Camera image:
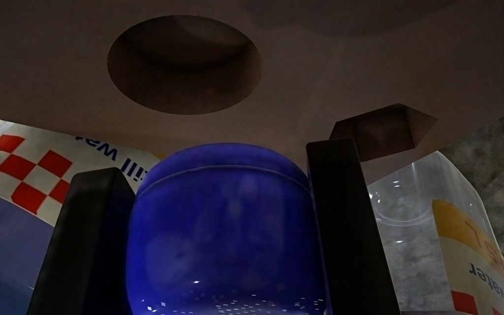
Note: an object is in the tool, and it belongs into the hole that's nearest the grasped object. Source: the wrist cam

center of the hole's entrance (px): (187, 73)
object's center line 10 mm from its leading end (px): (226, 244)
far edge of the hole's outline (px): (190, 115)
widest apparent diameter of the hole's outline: 156 px
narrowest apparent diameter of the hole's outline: 100 px
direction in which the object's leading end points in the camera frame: [-0.05, -0.81, 0.59]
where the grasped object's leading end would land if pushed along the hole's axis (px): (219, 59)
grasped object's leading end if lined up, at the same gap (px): (187, 201)
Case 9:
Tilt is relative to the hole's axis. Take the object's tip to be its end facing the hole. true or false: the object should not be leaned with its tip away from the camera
true
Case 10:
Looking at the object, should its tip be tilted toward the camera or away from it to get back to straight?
toward
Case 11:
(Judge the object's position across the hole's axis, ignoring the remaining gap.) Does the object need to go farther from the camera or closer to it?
Farther from the camera, by 4.4 mm.
